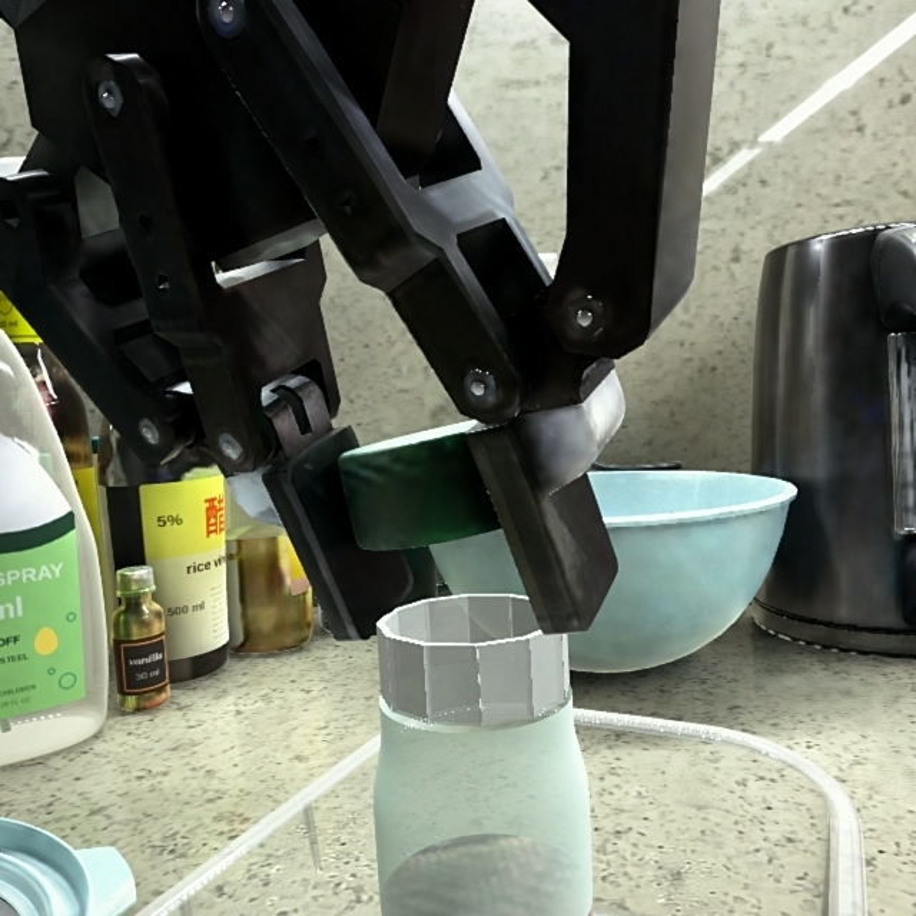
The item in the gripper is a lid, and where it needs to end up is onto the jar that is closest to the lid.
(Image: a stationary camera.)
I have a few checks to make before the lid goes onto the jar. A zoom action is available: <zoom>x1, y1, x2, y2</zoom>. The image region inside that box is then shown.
<zoom>310, 400, 620, 710</zoom>
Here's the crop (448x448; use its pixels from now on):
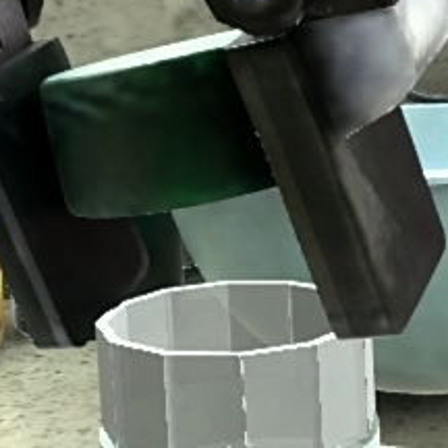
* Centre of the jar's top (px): [233, 314]
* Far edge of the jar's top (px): [231, 281]
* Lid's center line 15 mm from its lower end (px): [196, 62]
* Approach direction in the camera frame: [0.06, 1.00, 0.07]
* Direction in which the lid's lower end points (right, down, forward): [0.23, 0.97, 0.08]
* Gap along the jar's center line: 18.8 mm
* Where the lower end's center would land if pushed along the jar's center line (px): [230, 314]

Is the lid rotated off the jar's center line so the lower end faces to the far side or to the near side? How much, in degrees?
Far side, 0.6°
